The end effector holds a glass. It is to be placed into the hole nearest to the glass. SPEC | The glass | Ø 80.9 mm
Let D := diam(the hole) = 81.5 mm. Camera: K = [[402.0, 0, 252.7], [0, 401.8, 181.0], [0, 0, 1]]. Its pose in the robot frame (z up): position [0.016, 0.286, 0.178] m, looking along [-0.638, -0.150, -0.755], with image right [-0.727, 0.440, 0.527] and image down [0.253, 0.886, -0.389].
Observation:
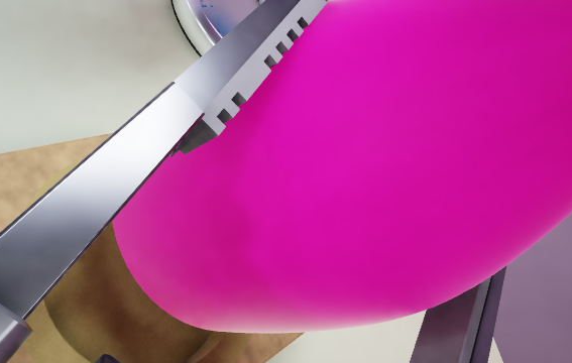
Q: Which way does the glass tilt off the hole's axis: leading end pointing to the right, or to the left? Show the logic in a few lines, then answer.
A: Leading end at (227, 207)
50 mm back along its center line: (336, 167)
If it were straight, that would be at (322, 139)
The difference has a component of 13.9 px to the right
At about 3.2 px/mm, that's 13.9 / 3.2 = 4.3 mm
Its tail end leans asin(4.3 / 50) = 5° that way, so its leading end points to the left
Answer: Left

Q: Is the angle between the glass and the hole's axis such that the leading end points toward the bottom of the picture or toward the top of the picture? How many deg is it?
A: 7 degrees up

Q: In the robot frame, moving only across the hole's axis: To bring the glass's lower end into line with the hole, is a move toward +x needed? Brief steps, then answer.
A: Move to the right ≈ -10.5 mm, along [-0.86, 0.52, 0.00]
Move toward the bottom of the picture ≈ 11.7 mm, along [0.52, 0.86, 0.00]
x: -10.5 × -0.86 + 11.7 × 0.52 = 15.1 mm
Answer: Yes

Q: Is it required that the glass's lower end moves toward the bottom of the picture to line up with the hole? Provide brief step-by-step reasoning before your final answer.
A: Leading end at (227, 207), hole at (155, 262)
Gap along the axis ≈ 39.9 mm
Pushed straight in, it lands at (182, 239)
Its miss has a component of 27.8 px toward the top of the picture
Scale that way ≈ 2.37 px/mm
Offset = 27.8 / 2.37 = 11.7 mm
Answer: Yes

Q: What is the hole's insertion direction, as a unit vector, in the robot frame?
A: [0.00, 0.00, -1.00]

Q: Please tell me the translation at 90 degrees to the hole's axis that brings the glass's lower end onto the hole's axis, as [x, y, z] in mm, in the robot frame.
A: [15.1, 4.6, 0.0]

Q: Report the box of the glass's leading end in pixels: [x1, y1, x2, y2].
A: [109, 98, 311, 330]

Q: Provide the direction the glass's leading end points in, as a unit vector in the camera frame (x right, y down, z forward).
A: [-0.59, 0.25, 0.76]

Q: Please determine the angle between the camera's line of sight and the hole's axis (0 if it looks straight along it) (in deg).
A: 23
